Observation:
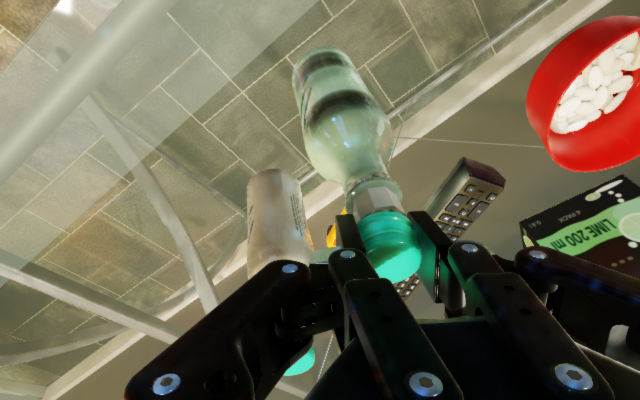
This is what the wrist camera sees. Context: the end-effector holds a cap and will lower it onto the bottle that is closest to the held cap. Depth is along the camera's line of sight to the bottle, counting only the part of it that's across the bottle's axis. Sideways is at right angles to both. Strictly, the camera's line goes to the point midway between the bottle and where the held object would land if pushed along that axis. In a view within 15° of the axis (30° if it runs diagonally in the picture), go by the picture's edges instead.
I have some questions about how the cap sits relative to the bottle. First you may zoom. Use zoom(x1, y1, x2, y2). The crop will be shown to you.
zoom(310, 160, 420, 270)
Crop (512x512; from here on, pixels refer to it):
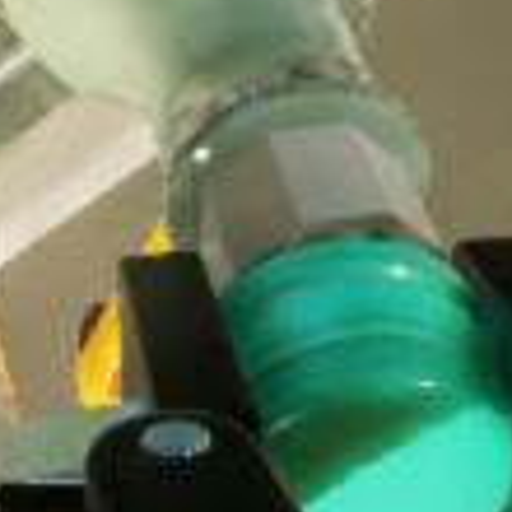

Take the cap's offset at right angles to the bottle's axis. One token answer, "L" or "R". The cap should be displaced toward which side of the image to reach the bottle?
R

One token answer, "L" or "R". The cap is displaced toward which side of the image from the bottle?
L

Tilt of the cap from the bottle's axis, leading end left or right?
right

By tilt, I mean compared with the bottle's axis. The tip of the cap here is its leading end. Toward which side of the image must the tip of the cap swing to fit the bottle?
Left
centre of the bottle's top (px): (338, 298)
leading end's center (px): (334, 344)
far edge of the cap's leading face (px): (370, 433)
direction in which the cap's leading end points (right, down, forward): [-0.06, -0.65, 0.76]
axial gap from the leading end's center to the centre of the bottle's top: 5 mm
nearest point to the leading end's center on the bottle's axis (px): (353, 337)
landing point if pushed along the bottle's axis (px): (319, 305)
